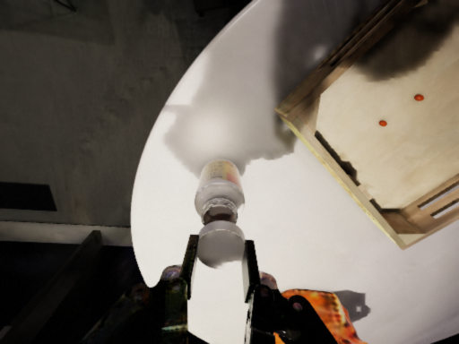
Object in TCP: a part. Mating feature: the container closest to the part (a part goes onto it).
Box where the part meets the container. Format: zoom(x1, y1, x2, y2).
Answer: zoom(180, 170, 280, 270)
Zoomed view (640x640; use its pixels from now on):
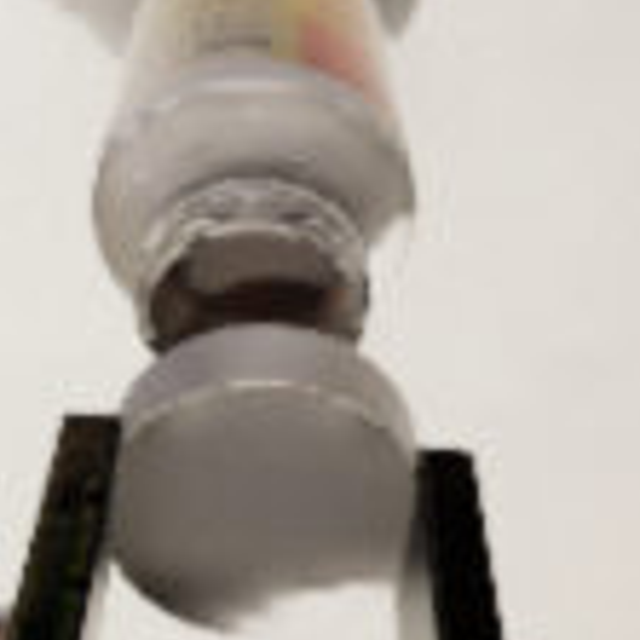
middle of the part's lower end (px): [263, 452]
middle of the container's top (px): [252, 318]
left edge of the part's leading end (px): [109, 451]
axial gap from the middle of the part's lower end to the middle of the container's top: 30.4 mm
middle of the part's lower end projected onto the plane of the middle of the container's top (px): [265, 300]
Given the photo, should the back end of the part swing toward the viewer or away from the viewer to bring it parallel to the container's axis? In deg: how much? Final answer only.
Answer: away, 4.8 degrees
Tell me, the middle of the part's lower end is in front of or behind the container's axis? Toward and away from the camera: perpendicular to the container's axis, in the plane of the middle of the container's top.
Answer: in front
